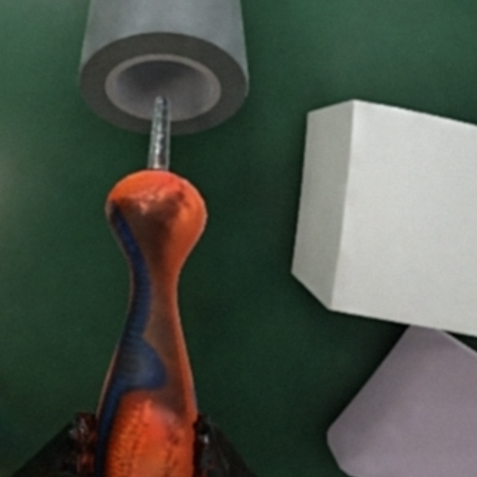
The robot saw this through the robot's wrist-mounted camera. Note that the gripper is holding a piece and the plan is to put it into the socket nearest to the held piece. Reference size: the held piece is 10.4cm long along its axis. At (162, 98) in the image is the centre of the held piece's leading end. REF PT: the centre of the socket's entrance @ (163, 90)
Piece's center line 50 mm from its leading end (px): (150, 339)
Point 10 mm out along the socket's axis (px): (161, 127)
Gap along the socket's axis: 4.3 mm
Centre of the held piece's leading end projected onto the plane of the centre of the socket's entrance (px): (163, 83)
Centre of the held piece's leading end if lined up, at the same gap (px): (162, 105)
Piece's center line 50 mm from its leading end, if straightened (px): (153, 337)

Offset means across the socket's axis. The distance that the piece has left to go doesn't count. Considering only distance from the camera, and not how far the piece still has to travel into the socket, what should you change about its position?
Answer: Move it farther from the camera

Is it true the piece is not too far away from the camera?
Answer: Yes

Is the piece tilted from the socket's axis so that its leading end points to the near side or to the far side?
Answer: Near side
